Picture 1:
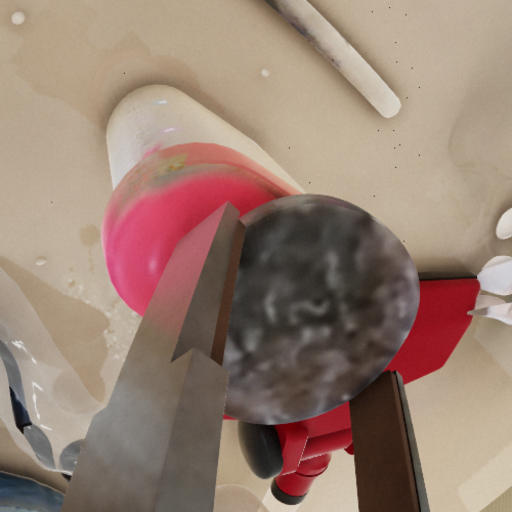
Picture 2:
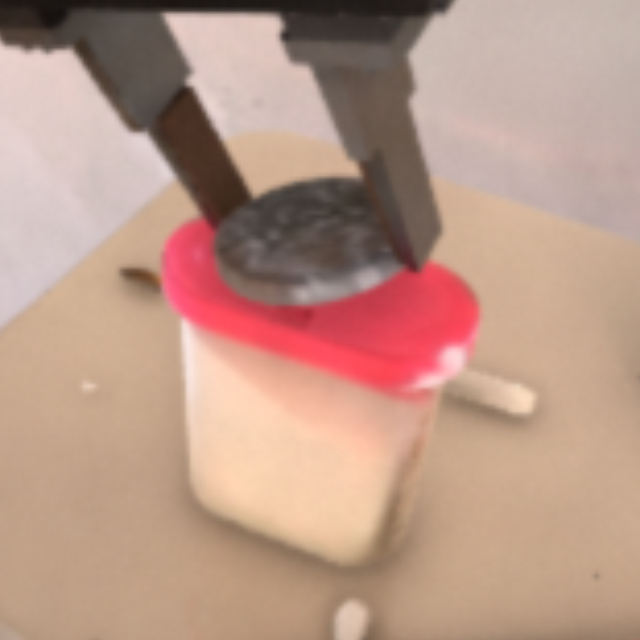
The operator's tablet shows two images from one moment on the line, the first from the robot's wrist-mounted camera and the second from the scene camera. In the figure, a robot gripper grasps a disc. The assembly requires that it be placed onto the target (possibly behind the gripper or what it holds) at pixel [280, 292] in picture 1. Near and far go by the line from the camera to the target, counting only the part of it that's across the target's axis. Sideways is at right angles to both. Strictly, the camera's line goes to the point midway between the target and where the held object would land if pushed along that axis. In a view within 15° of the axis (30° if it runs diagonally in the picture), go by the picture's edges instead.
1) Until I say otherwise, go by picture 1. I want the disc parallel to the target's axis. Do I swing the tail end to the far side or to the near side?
far side
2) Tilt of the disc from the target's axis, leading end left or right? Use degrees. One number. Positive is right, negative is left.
2
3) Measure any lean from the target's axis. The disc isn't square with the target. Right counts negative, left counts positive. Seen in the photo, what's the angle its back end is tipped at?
2°
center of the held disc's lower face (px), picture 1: (297, 315)
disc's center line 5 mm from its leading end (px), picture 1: (302, 325)
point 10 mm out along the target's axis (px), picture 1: (294, 314)
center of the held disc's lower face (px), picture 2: (322, 246)
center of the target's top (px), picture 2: (318, 274)
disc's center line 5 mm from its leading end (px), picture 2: (320, 232)
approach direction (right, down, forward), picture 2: [-0.06, 0.76, 0.65]
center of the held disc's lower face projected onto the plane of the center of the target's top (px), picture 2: (320, 274)
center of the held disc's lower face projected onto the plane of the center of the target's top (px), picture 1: (282, 291)
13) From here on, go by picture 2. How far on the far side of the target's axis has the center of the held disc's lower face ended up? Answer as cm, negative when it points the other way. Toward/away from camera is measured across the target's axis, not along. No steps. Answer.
0.02
